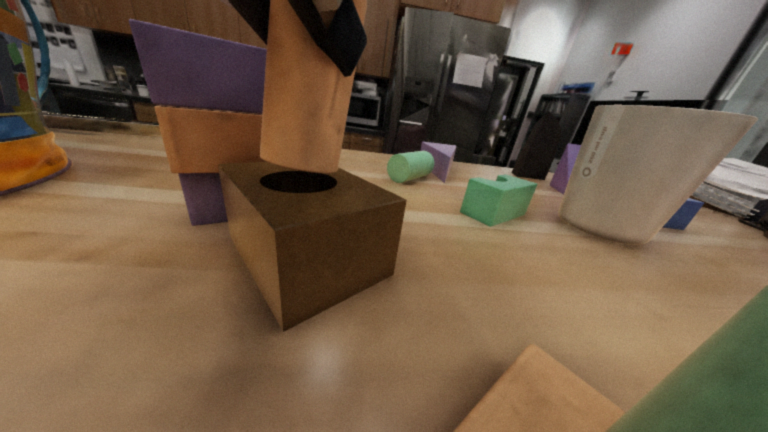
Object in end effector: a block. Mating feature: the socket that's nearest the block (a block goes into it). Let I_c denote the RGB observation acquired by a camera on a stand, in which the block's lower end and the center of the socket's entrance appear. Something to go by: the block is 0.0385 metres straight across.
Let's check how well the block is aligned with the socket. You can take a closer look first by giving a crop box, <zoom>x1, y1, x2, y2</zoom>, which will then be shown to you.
<zoom>170, 0, 400, 230</zoom>
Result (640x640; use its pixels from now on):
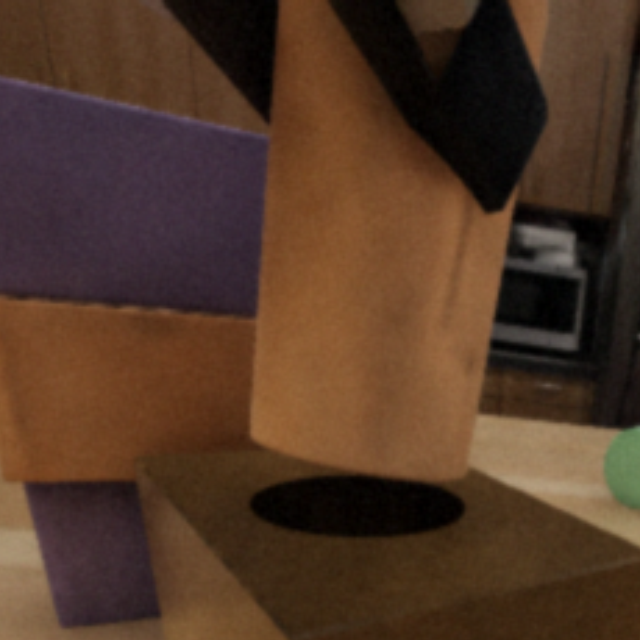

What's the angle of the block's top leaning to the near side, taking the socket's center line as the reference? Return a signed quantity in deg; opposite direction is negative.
-3.3

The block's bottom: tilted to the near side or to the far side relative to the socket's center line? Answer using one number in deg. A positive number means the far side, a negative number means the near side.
-3.3

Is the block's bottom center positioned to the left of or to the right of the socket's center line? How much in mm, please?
0 mm

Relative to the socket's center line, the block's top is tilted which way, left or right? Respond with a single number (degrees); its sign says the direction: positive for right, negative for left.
8.3

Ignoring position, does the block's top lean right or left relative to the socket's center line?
Right
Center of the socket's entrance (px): (363, 502)
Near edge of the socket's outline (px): (364, 538)
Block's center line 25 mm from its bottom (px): (382, 315)
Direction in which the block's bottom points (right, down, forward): [-0.24, 0.92, 0.32]
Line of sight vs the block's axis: 79.5 degrees
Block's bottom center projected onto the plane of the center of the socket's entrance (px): (365, 502)
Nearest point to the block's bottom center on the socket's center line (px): (361, 455)
